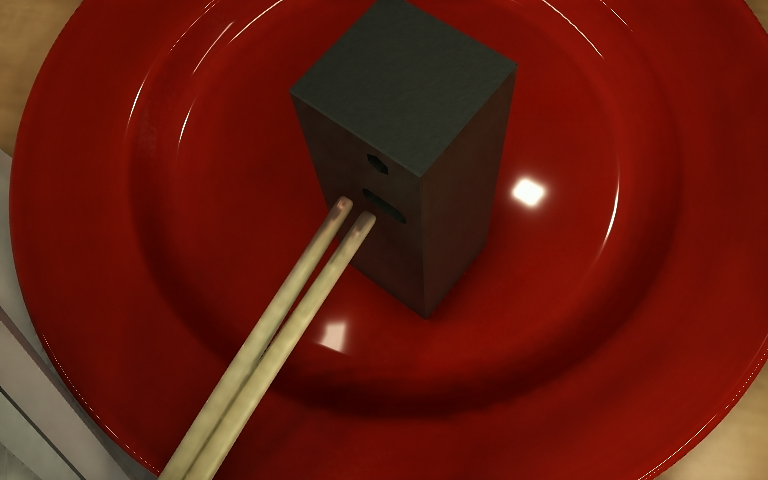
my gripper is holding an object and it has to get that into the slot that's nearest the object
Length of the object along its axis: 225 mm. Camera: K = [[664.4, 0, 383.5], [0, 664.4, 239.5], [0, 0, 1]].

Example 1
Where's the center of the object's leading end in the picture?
[359, 205]
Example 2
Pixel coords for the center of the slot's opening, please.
[384, 206]
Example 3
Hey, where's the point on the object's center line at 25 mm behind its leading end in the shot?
[302, 294]
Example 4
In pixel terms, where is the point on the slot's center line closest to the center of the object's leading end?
[376, 215]
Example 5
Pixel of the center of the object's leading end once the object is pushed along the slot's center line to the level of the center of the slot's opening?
[367, 196]
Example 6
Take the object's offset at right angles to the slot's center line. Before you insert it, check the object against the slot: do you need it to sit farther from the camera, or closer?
Closer
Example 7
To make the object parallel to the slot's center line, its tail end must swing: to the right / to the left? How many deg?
Left, 8 degrees
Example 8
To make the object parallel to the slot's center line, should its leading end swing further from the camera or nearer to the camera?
Further
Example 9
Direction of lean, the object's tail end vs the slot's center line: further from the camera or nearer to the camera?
Further
